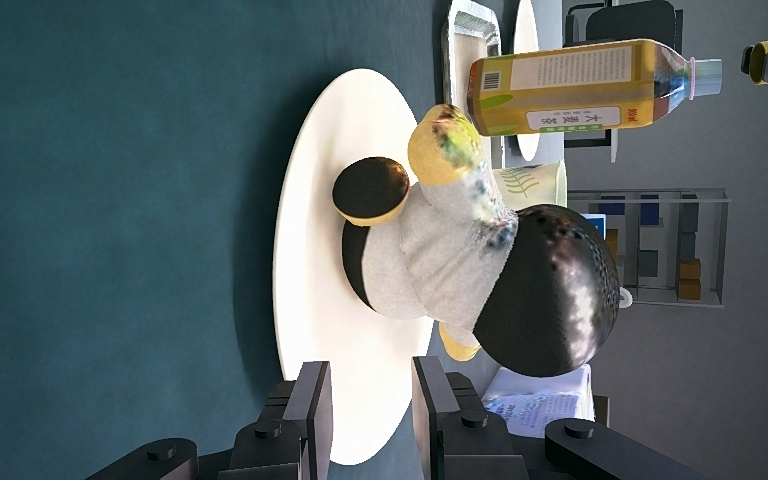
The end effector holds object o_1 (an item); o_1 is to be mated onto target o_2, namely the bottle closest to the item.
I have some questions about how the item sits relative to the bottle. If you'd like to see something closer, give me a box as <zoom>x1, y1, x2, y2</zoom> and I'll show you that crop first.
<zoom>658, 20, 768, 130</zoom>
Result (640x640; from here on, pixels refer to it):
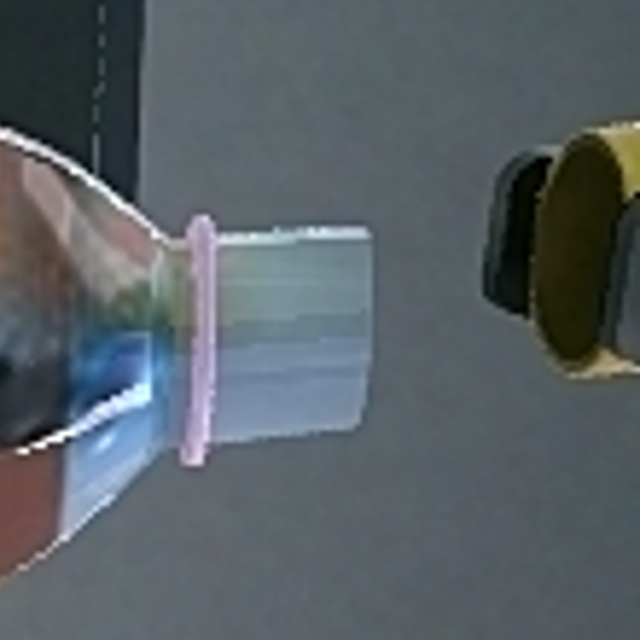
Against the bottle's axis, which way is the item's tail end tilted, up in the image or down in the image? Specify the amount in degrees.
1° up
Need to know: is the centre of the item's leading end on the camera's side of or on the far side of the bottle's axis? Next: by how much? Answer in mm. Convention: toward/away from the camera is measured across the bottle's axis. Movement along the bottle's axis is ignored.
Hard to tell from this view: probably between 22.0 mm to the camera's side and 4.0 mm to the far side. I'd look again from closer, or from another side.
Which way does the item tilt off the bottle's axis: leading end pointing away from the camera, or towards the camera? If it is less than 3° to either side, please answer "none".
Towards
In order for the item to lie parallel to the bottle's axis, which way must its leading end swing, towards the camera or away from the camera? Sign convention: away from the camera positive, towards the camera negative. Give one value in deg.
13
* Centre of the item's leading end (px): (578, 254)
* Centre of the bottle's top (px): (360, 326)
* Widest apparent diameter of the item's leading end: 246 px
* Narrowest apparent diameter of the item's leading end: 102 px
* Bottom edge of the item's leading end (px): (571, 376)
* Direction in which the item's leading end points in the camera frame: [-0.98, 0.05, 0.19]
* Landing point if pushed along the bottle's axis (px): (365, 272)
